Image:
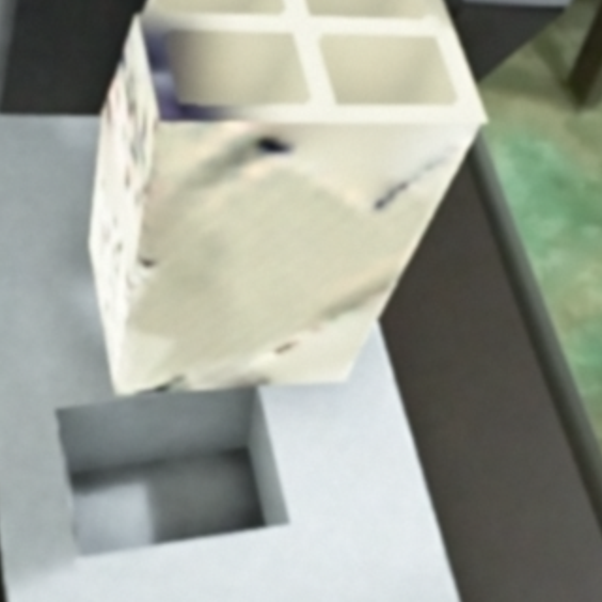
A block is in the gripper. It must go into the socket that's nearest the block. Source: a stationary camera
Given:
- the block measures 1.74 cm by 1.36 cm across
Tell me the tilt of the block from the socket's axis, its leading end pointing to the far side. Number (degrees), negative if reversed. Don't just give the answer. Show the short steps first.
If it were straight, the block would be seen about 37° from end-on
It's seen about 39° from end-on
Its upper end leans 39 - 37 = 2° to the far side, so its leading end points to the near side
Final answer: -2

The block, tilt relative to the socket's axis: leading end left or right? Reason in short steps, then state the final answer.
Leading end at [218, 309]
20 mm back along its center line: [282, 87]
If it were straight, that would be at [232, 87]
The difference has a component of 51.2 px right
At about 17.88 px/mm, that's 51.2 / 17.88 = 2.9 mm
Its upper end leans asin(2.9 / 20) = 8° that way, so its leading end points left
Final answer: left

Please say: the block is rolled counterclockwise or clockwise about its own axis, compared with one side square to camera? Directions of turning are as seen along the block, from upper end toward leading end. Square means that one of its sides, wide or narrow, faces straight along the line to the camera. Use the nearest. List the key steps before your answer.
Across its leading end, its midline runs from [102, 314] to [328, 304]
Square to the camera, that would run from [105, 274] to [329, 343]
So it's rolled about 24° counterclockwise
Final answer: counterclockwise

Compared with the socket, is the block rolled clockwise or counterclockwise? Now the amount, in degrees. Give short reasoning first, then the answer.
Across its leading end, its midline runs from [102, 314] to [328, 304]
Matched to the socket, that would run from [102, 314] to [328, 305]
So it's rolled about 0°
Final answer: 0°

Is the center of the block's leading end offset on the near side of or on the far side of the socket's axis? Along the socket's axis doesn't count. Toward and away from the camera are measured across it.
far side

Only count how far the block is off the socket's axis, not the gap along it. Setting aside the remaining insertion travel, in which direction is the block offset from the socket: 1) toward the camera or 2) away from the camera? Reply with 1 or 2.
2
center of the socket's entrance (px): [170, 465]
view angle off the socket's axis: 28°
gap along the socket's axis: 13.8 mm
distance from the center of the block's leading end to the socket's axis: 6.8 mm
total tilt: 8°
